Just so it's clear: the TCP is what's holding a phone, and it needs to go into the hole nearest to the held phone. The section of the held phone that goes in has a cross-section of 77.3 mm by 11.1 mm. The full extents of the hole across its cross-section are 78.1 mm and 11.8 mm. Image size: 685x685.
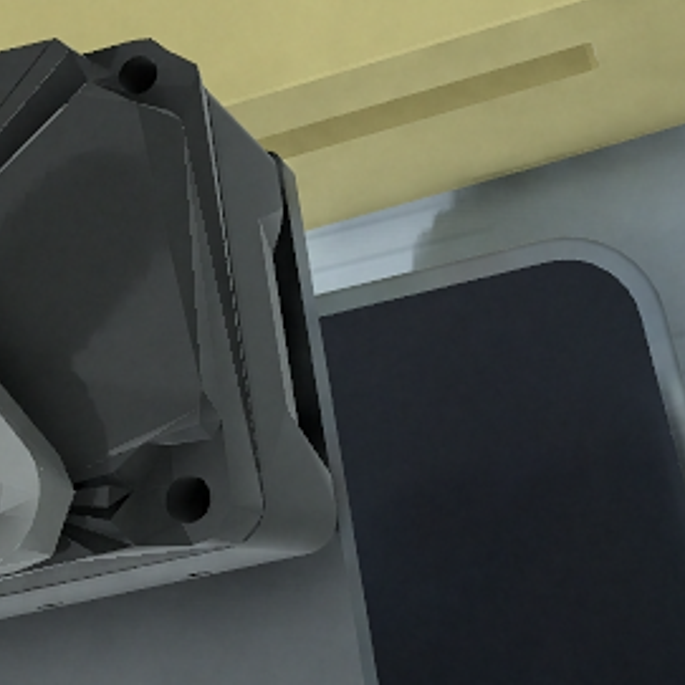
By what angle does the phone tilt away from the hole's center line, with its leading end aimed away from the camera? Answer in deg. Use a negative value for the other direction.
-3.6
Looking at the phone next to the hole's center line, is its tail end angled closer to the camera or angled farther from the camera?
Farther
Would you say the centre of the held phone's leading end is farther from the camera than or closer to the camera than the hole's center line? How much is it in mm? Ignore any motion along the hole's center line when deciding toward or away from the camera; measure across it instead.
0.5 mm closer
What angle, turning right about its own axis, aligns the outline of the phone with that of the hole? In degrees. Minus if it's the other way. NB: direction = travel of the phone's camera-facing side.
-1.2
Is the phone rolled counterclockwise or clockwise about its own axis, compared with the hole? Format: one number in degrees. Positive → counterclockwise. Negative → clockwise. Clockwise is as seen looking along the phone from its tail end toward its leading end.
-1.2
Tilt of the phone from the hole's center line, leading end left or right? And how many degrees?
0.5° right
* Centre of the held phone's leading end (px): (398, 279)
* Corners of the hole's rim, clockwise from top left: (133, 175), (593, 41), (599, 68), (162, 194)
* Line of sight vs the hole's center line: 68.2°
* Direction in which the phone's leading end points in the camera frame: [-0.21, -0.94, 0.26]
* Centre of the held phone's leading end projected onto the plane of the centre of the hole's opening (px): (363, 121)
